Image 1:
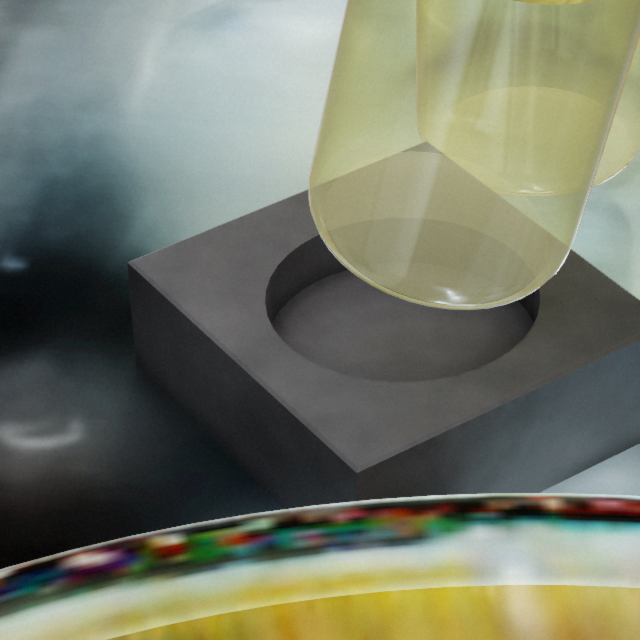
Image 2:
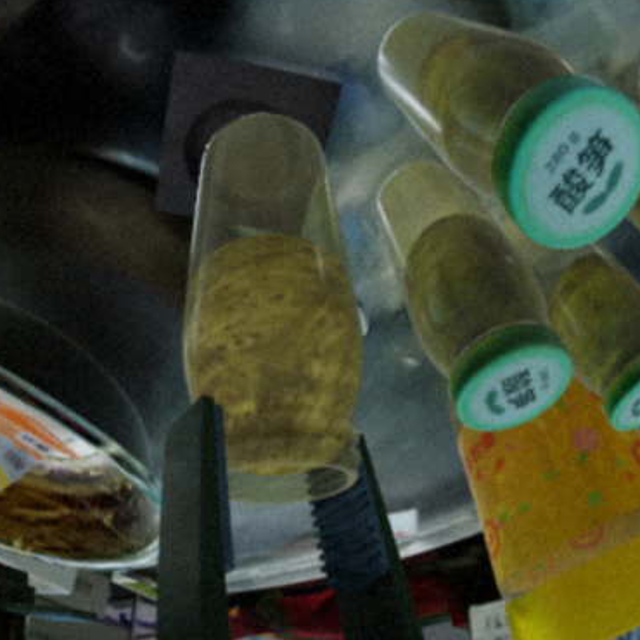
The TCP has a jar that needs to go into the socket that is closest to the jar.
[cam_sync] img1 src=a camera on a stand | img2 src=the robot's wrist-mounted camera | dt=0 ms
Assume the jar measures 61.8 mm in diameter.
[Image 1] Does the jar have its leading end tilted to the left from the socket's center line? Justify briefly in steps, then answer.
Leading end at [436, 226]
50 mm back along its center line: [482, 54]
If it were straight, that would be at [437, 37]
The difference has a component of 45.1 px to the right
At about 4.64 px/mm, that's 45.1 / 4.64 = 9.7 mm
Its tail end leans asin(9.7 / 50) = 11° that way, so its leading end points to the left
Answer: yes
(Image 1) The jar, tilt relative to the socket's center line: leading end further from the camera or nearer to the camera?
further
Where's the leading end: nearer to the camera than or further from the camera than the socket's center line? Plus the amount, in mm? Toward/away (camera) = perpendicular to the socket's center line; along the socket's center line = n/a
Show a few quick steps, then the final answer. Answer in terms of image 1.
Image 1: leading end at [436, 226], socket at [402, 296]
Image 2: leading end at [263, 161], socket at [241, 154]
Let g be the gap along the axis, d the offset away from image 1's camera, and s the offset to the right in image 1
s ≈ 7.8 mm
In image 1 it looks 15.9 mm out along the axis: 0.8 g + 0.6 d = 15.9
In image 2 it looks 1.4 mm out along the axis: 0.36 g - 0.76 d + 0.55 s = 1.4
Solving: g = 12.6 mm, d = 9.8 mm
Answer: further, 9.8 mm
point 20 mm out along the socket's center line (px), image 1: [401, 224]
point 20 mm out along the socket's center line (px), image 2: [238, 168]
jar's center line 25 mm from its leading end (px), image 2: [264, 191]
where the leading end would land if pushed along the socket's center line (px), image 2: [264, 153]
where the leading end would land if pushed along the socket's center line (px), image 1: [436, 271]
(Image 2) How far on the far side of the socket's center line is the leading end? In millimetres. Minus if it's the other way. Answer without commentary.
-2.5
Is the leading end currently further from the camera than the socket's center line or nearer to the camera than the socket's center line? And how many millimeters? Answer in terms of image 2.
nearer, 2.5 mm
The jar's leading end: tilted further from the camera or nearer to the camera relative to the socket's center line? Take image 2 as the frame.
nearer
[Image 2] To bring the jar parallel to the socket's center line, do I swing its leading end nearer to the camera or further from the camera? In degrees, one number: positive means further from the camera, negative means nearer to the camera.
+12
